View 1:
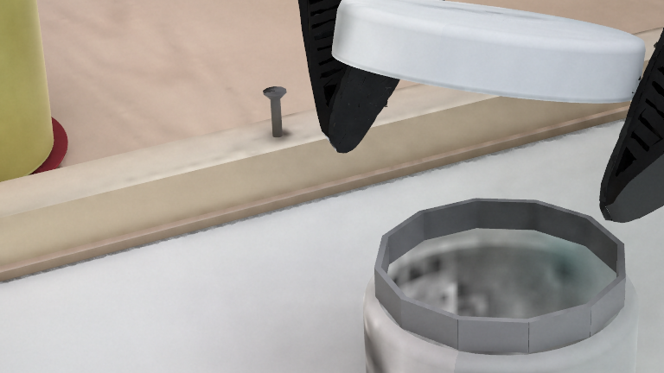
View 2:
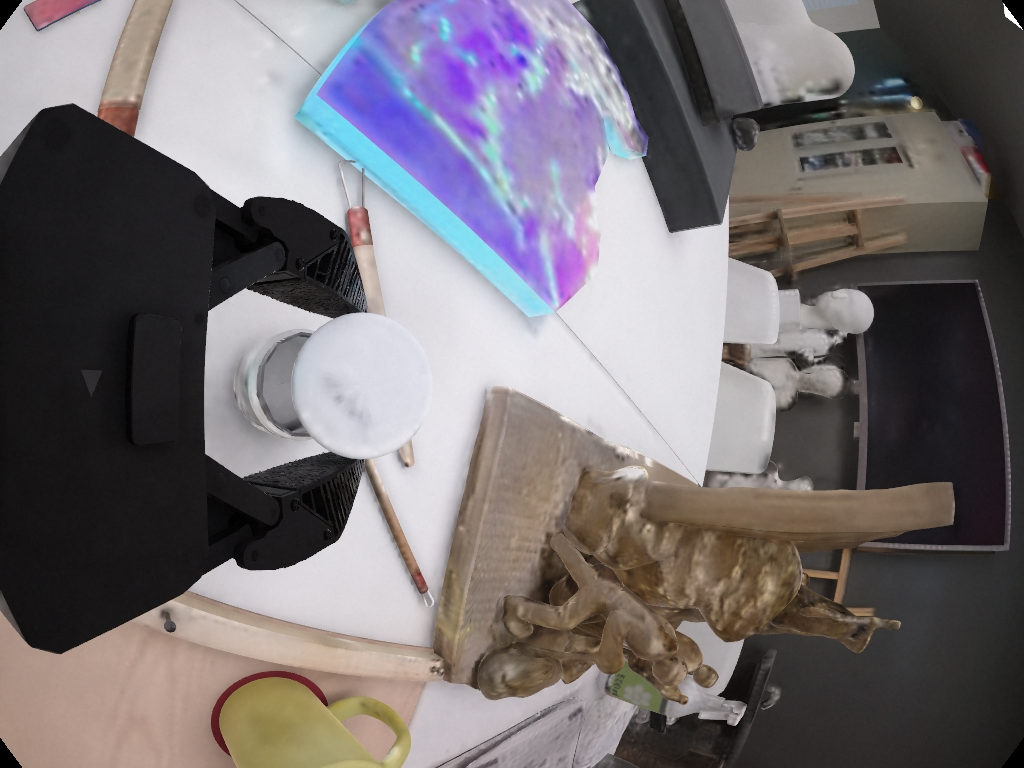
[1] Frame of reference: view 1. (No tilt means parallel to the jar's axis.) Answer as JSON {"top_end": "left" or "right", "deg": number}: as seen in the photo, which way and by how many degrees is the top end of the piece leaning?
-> {"top_end": "right", "deg": 8}
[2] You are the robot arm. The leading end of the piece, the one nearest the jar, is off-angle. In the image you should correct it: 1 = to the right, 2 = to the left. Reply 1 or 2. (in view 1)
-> 1
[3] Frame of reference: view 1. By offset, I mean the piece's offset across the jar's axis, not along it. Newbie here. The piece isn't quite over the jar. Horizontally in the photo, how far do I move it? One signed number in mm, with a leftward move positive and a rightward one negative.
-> -3.5 mm
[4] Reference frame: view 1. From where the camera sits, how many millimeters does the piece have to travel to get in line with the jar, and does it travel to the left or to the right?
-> 3.5 mm, to the right
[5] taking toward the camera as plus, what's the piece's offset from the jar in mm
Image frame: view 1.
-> +5.5 mm
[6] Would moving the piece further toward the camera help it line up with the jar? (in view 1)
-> No
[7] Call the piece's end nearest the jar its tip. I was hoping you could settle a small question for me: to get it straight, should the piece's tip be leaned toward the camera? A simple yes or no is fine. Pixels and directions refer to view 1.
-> No
